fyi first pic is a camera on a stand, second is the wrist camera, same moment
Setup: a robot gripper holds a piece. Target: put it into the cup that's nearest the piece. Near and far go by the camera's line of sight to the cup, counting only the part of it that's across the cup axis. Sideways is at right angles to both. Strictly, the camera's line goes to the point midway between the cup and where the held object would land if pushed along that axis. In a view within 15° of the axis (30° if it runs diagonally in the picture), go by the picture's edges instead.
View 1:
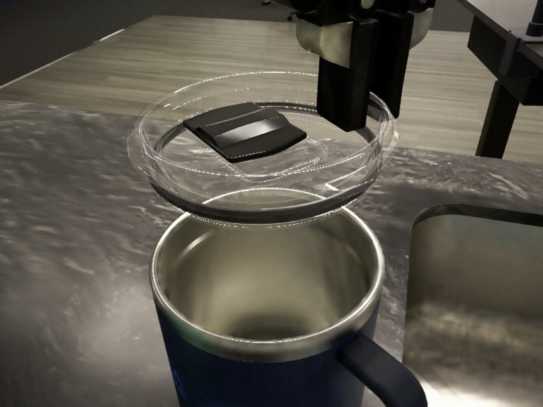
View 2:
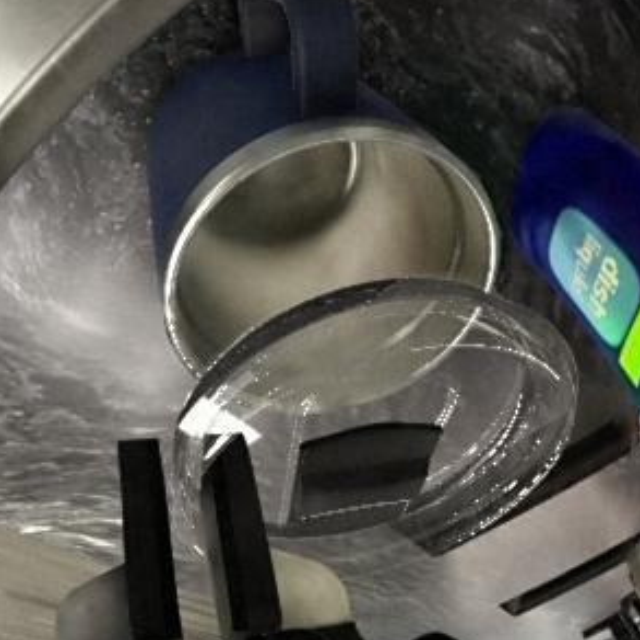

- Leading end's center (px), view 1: (264, 161)
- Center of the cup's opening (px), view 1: (266, 249)
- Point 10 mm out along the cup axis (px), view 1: (266, 229)
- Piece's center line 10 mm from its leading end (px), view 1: (263, 136)
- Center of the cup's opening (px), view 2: (343, 297)
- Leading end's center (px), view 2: (360, 421)
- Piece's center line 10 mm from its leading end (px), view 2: (374, 459)
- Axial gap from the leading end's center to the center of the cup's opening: 33.7 mm
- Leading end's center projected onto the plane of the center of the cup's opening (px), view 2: (320, 322)
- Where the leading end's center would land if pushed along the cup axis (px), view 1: (266, 234)
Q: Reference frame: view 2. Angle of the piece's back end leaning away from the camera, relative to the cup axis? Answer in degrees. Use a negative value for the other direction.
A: 1
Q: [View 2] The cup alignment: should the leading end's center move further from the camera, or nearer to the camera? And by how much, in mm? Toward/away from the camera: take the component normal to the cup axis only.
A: 4.7 mm nearer
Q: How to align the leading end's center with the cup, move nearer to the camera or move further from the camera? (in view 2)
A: Nearer
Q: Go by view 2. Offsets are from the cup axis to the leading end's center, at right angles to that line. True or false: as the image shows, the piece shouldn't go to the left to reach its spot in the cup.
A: True
